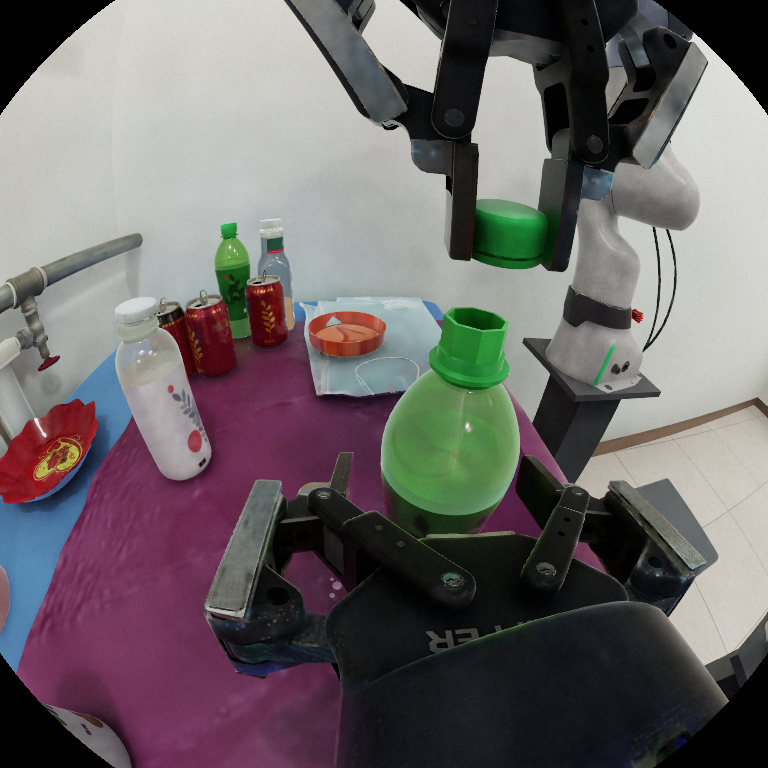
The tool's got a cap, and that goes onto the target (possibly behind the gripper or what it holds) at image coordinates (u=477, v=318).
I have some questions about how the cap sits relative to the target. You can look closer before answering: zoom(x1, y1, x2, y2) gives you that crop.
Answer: zoom(400, 200, 590, 390)
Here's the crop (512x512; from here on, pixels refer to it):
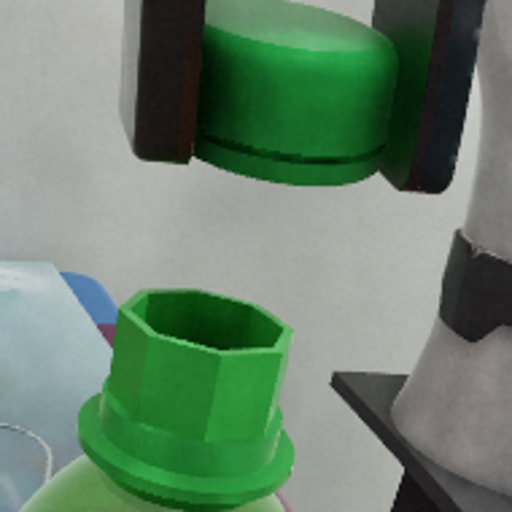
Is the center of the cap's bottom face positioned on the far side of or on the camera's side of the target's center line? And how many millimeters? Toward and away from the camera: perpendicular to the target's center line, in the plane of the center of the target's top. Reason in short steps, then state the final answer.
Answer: Lower end at (273, 137), target at (208, 318)
Gap along the axis ≈ 24.7 mm
Pushed straight on, it lands at (245, 306)
Its miss has a component of 19.5 px away from the camera
Scale that way ≈ 2.36 px/mm
Offset = 19.5 / 2.36 = 8.3 mm
Answer: far side, 8.3 mm
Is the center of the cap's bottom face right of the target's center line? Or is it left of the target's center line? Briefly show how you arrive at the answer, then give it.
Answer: Lower end at (273, 137), target at (208, 318)
Gap along the axis ≈ 24.7 mm
Pushed straight on, it lands at (245, 306)
Its miss has a component of 34.8 px right
Scale that way ≈ 7.16 px/mm
Offset = 34.8 / 7.16 = 4.9 mm
Answer: right
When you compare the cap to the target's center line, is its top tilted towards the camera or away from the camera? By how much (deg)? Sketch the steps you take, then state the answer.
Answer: If it were straight, the cap would be seen about 82° from end-on
It's seen about 68° from end-on
Its top leans 82 - 68 = 14° towards the camera, so its lower end points away from the camera
Answer: towards, 14 deg
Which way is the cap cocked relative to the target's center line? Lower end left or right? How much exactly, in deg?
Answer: right, 1 deg
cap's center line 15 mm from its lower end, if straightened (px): (288, 28)
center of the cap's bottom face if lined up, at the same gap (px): (235, 138)
